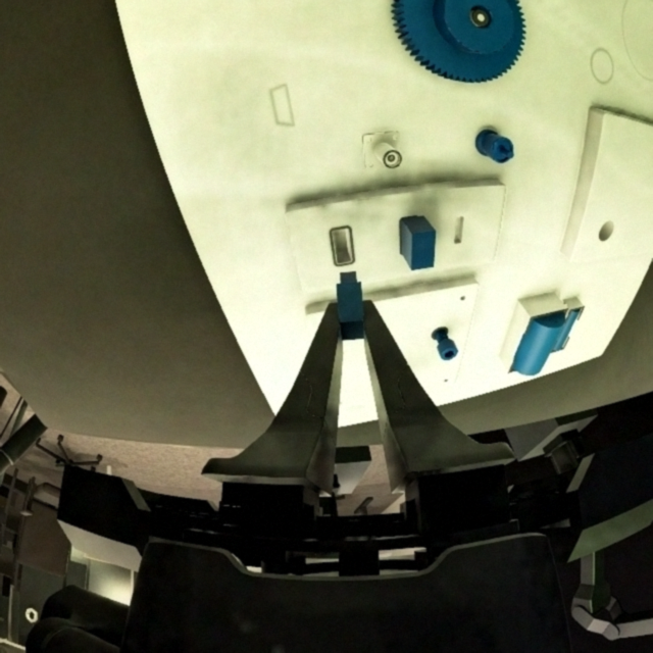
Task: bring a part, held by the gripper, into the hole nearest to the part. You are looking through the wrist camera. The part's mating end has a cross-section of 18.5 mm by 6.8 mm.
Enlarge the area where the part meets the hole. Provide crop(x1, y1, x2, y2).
crop(290, 200, 450, 360)
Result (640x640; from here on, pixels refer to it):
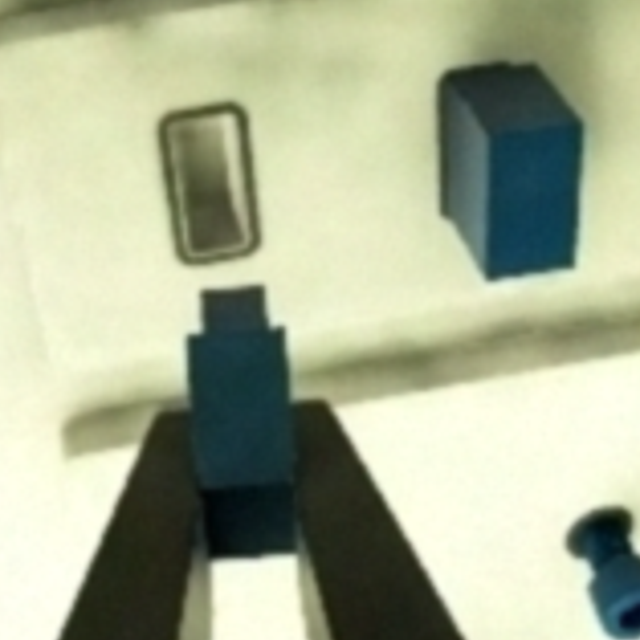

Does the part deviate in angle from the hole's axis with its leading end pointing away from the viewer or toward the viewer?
away

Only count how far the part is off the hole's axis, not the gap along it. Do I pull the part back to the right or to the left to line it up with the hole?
right

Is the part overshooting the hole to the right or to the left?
left

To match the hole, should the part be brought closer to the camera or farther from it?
Closer

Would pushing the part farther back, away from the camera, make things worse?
Yes

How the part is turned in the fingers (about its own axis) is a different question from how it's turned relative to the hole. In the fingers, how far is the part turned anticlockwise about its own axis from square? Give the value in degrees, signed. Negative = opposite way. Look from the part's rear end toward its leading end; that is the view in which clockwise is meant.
1

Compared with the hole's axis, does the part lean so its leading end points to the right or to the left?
right

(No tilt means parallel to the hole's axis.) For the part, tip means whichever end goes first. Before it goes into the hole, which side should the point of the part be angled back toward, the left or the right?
It should be angled back toward the left.

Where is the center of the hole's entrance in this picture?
(211, 187)

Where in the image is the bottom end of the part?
(240, 356)

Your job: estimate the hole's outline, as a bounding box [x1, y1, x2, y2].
[171, 114, 247, 255]

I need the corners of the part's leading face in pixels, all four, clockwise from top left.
(199, 289), (264, 283), (277, 418), (217, 423)

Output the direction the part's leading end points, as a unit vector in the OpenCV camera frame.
[0.01, -0.69, 0.72]

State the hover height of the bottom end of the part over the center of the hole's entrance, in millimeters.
32 mm

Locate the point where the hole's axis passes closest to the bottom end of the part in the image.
(259, 335)

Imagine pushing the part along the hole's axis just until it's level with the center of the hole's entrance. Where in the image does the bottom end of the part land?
(195, 205)

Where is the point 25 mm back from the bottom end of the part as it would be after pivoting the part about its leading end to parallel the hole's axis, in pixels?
(287, 517)

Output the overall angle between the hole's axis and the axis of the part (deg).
8°
